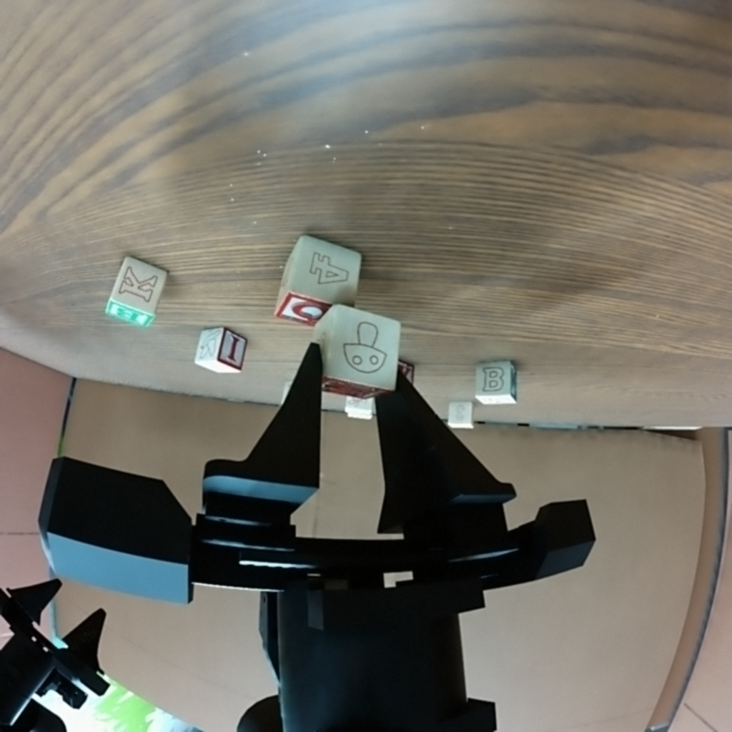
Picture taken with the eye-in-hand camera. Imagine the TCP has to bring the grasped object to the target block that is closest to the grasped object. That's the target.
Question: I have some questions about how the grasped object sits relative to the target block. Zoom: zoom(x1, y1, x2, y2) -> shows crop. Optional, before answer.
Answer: zoom(230, 230, 530, 530)
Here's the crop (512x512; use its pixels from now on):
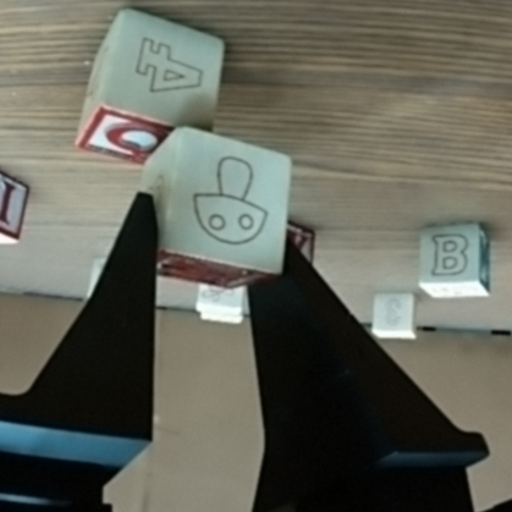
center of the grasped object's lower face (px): (215, 158)
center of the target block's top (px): (139, 142)
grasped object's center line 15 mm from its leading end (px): (208, 214)
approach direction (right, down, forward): [0.11, -0.95, 0.28]
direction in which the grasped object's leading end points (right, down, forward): [0.11, -0.96, 0.26]
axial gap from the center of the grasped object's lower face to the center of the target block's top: 3 mm
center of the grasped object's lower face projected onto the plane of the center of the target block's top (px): (216, 147)
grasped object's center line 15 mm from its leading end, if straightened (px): (208, 214)

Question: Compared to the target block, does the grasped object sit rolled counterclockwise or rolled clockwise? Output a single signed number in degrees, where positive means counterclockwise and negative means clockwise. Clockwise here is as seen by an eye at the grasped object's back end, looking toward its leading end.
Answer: 1

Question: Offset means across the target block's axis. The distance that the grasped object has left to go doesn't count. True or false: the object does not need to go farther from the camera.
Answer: False

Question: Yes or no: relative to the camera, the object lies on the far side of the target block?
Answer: No

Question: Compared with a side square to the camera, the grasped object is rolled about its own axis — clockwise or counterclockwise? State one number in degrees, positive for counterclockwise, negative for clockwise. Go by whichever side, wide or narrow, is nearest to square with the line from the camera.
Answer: -20

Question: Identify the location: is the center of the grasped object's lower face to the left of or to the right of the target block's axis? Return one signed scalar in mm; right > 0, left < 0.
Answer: 20

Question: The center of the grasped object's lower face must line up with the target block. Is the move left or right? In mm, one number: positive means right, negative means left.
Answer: -20

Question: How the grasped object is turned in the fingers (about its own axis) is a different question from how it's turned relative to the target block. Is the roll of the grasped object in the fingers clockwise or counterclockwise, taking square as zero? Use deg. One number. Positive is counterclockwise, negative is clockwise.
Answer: 0
